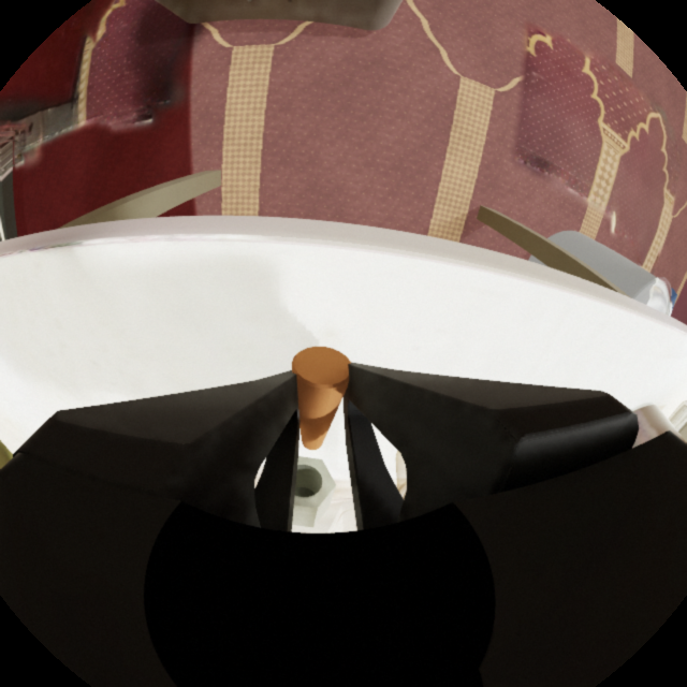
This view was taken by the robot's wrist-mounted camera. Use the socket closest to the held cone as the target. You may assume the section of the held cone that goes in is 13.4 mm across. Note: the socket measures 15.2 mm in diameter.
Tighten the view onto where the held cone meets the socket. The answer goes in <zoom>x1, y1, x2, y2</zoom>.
<zoom>220, 320, 410, 510</zoom>
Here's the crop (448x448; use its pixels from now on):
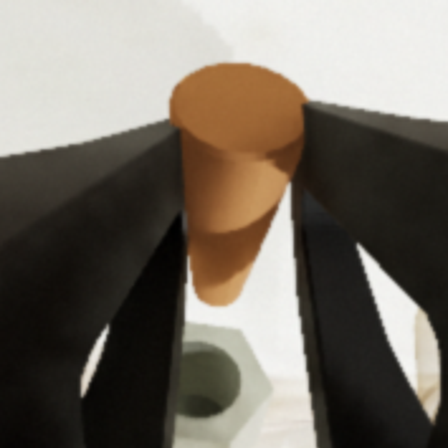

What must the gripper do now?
Move the held cone 0.0016 m left and 0.0073 m toward the camera. Then push it straight in.
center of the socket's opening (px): (197, 378)
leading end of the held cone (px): (216, 290)
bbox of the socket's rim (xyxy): [153, 341, 241, 418]
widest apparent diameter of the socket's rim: 88 px
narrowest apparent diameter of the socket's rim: 76 px
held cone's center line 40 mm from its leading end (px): (242, 104)
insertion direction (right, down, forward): [-0.15, 0.79, 0.60]
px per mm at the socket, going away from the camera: 5.0
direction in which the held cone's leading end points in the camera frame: [-0.15, 0.79, 0.60]
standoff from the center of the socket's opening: 0.0181 m
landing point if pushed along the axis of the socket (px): (210, 344)
